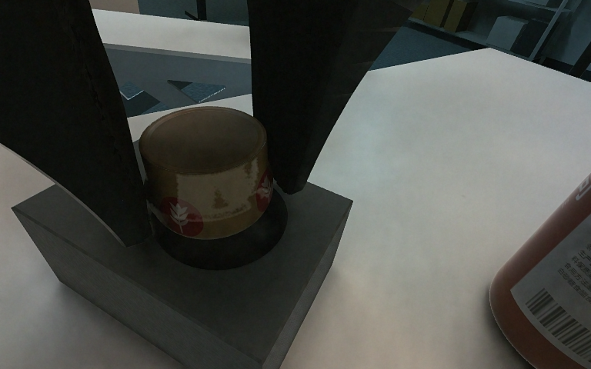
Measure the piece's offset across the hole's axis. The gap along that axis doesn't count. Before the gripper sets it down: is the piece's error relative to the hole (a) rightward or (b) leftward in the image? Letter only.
b

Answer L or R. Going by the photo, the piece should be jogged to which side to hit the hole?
R

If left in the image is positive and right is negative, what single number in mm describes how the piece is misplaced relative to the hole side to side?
+2.2 mm

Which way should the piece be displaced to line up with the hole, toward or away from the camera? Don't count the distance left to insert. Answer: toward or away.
toward

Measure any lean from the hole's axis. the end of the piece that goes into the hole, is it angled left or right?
right
